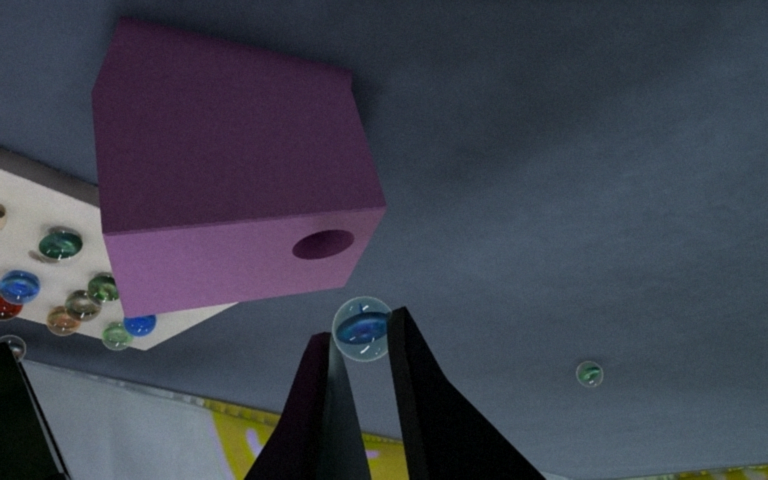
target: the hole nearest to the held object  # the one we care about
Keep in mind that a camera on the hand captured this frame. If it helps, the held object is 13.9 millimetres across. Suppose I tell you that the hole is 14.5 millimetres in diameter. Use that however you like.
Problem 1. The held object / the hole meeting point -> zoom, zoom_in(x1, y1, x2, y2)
zoom_in(220, 200, 440, 420)
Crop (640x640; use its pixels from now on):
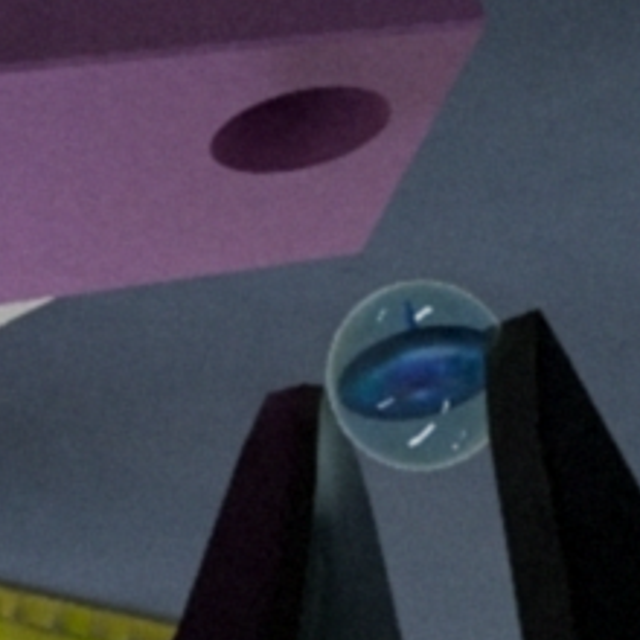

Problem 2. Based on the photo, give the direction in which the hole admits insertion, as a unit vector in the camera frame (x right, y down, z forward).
[-0.26, -0.88, 0.40]

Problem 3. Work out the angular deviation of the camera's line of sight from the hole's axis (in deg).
65°

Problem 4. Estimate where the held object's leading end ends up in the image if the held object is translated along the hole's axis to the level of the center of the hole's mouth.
(357, 133)

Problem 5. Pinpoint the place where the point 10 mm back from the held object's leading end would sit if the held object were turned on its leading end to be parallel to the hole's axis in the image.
(434, 422)

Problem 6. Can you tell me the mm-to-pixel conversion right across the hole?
12.8

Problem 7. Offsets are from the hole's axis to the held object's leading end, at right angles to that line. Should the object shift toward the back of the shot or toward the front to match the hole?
Toward the front

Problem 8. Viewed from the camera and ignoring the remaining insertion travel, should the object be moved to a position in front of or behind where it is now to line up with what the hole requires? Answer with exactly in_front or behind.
in_front

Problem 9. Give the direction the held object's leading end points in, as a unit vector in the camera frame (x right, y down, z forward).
[-0.24, -0.74, 0.63]

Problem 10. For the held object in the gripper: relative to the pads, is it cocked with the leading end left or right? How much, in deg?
left, 5°

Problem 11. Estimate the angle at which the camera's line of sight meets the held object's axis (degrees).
56°

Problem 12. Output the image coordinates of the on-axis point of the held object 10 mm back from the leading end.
(429, 409)

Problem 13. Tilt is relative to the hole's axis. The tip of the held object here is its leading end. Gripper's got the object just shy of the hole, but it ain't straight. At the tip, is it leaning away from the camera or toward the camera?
Away

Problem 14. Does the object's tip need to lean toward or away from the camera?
It needs to lean toward the camera.

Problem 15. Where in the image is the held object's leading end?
(401, 299)

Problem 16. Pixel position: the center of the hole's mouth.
(301, 131)

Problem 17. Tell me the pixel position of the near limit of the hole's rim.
(290, 92)
